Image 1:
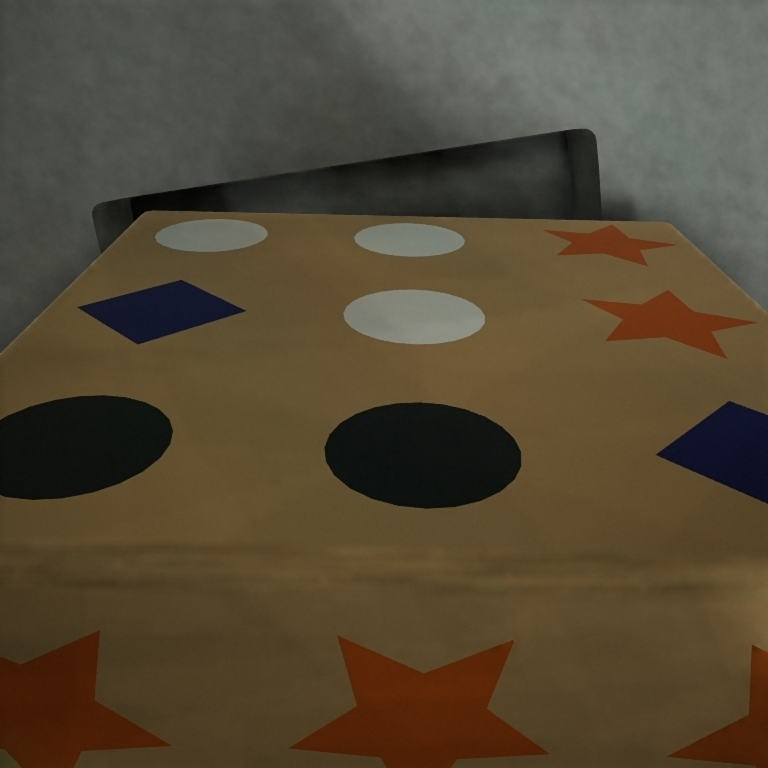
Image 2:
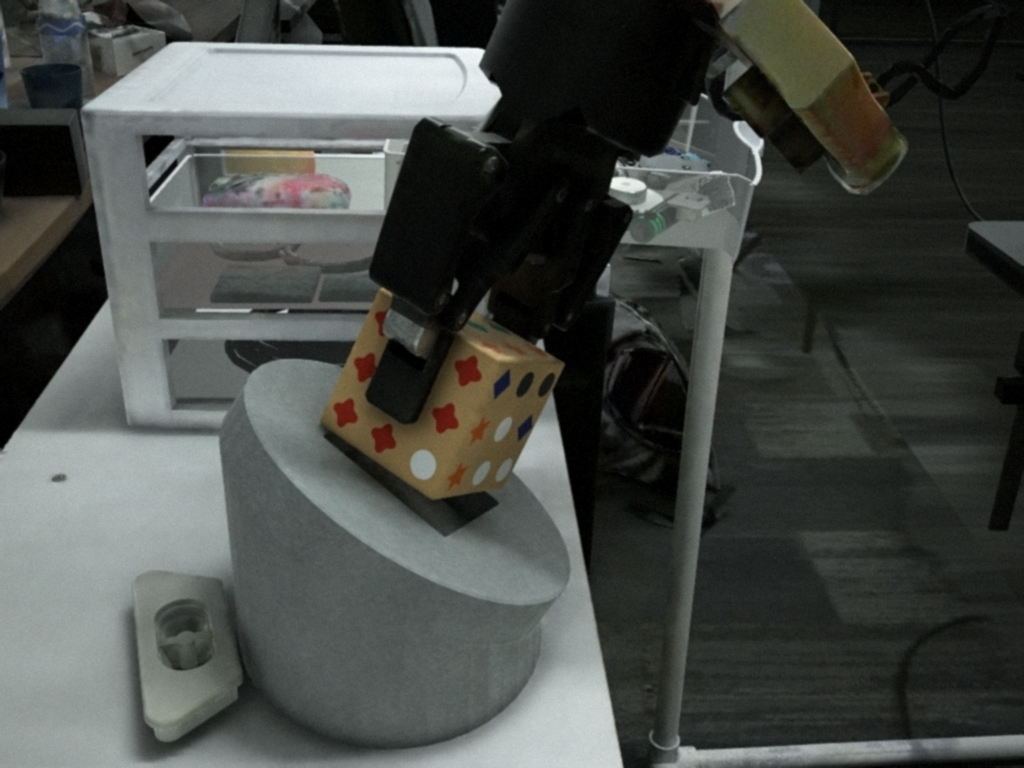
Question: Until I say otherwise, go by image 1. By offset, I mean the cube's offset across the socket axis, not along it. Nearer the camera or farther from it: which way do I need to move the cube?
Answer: Nearer the camera.

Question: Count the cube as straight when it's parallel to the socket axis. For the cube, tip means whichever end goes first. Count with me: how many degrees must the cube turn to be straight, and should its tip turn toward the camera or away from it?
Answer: 9 degrees, away from the camera.

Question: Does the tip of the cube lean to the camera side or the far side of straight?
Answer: It leans to the camera side, by 9°.

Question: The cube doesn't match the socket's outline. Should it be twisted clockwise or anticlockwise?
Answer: anticlockwise

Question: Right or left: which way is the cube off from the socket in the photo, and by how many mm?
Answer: Right, 3 mm

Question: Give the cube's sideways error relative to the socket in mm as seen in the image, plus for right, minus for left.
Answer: +3 mm

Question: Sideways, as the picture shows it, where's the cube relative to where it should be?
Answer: Too far right
